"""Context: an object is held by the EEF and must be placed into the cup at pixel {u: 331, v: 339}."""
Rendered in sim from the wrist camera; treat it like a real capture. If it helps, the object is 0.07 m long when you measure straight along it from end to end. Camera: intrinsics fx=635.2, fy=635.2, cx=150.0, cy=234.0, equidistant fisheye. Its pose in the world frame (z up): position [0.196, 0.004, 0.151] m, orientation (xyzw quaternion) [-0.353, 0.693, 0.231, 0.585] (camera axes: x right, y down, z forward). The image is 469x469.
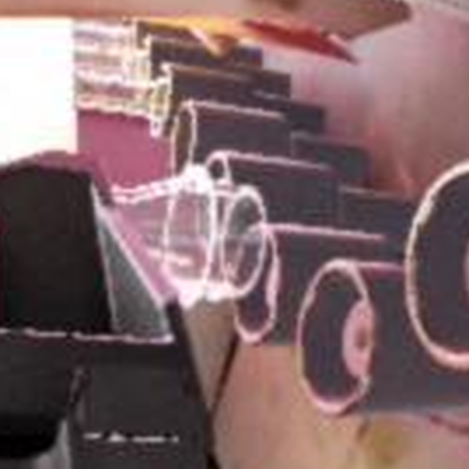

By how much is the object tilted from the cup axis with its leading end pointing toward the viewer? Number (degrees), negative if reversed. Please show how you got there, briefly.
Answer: If it were straight, the object would be seen about 70° from end-on
It's seen about 67° from end-on
Its back end leans 70 - 67 = 3° toward the viewer, so its leading end points away from the viewer
Answer: -3
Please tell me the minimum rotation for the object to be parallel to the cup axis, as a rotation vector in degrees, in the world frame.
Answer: [-2, 1, 0]
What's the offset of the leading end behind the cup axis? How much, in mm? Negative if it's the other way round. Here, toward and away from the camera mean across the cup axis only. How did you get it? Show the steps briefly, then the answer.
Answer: Leading end at (241, 241), cup at (331, 339)
Gap along the axis ≈ 27.6 mm
Pushed straight in, it lands at (347, 252)
Its miss has a component of 10.6 px toward the viewer
Scale that way ≈ 2.0 px/mm
Offset = 10.6 / 2.0 = 5.3 mm
Answer: -5.3
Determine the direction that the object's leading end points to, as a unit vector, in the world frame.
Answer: [0.02, 0.04, -1.00]
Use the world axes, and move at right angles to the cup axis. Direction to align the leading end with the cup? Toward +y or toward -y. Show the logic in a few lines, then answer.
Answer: Move toward the bottom of the picture ≈ 21.4 mm, along [-0.80, 0.60, 0.00]
Move away from the viewer ≈ 5.3 mm, along [0.60, 0.80, 0.00]
y: 21.4 × 0.6 + 5.3 × 0.8 = 17.1 mm
Answer: +y
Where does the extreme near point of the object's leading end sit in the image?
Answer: (265, 239)
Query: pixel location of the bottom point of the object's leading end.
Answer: (237, 297)
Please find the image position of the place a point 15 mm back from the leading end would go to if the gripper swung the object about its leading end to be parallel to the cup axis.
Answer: (177, 235)
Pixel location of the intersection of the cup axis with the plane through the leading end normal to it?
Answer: (226, 334)
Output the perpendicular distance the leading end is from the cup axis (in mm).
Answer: 22.1 mm
